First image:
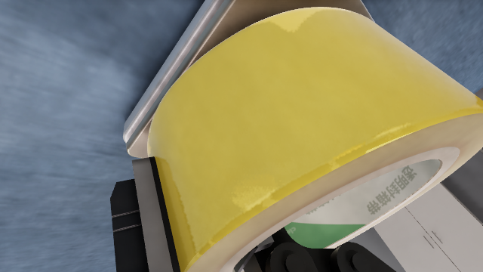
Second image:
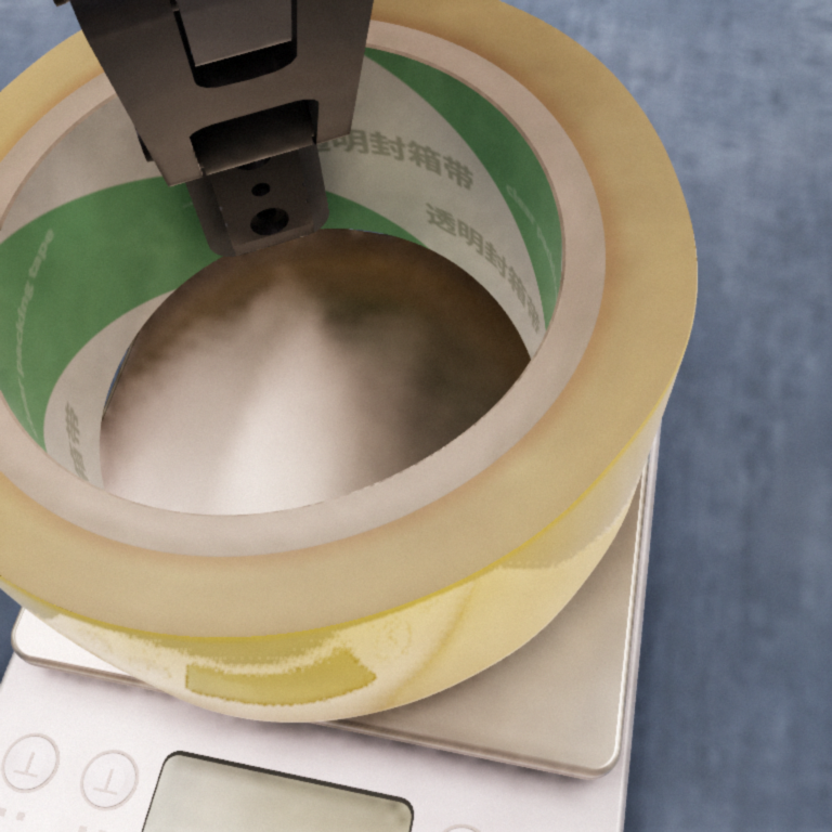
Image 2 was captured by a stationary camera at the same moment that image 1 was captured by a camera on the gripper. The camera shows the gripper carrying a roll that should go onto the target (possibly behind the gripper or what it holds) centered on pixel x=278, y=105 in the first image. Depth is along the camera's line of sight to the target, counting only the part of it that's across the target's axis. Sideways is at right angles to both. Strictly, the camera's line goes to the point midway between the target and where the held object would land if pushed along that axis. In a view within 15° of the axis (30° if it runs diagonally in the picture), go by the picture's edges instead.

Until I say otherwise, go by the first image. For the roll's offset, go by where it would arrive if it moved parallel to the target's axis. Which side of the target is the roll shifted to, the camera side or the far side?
The far side, 1.1 mm.
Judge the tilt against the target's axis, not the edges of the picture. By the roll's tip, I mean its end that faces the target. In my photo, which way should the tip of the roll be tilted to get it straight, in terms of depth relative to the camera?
Away from the camera
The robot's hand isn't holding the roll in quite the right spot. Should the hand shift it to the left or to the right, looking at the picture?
It should shift it to the right.
